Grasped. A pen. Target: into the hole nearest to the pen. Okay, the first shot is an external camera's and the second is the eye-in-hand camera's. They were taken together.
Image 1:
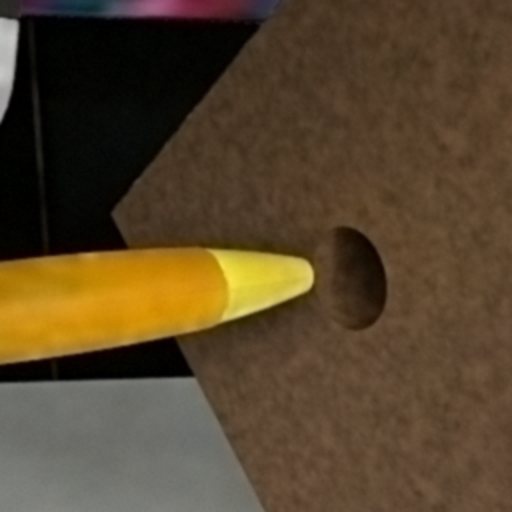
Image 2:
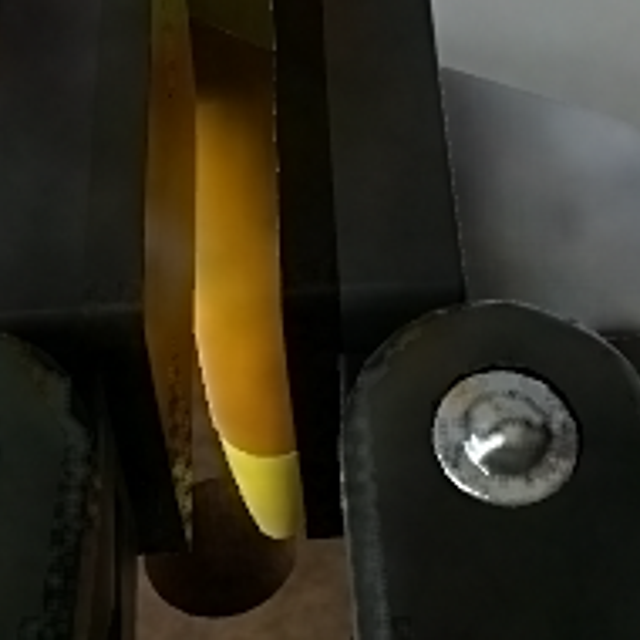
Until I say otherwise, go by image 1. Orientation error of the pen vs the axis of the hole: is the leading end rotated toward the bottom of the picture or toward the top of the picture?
Down
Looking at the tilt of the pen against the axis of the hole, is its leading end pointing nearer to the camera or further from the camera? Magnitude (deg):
0°
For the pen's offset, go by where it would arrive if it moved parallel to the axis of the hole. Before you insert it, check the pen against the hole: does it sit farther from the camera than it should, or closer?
Farther
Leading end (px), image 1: (303, 275)
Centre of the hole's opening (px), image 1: (349, 278)
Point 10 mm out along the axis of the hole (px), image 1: (288, 293)
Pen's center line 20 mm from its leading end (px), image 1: (171, 291)
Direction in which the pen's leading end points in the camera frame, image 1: [0.66, -0.18, 0.73]
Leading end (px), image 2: (281, 515)
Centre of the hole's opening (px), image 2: (221, 544)
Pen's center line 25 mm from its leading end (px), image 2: (265, 327)
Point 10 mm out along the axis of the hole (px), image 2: (210, 468)
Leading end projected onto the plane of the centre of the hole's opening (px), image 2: (283, 535)
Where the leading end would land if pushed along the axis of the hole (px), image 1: (319, 271)
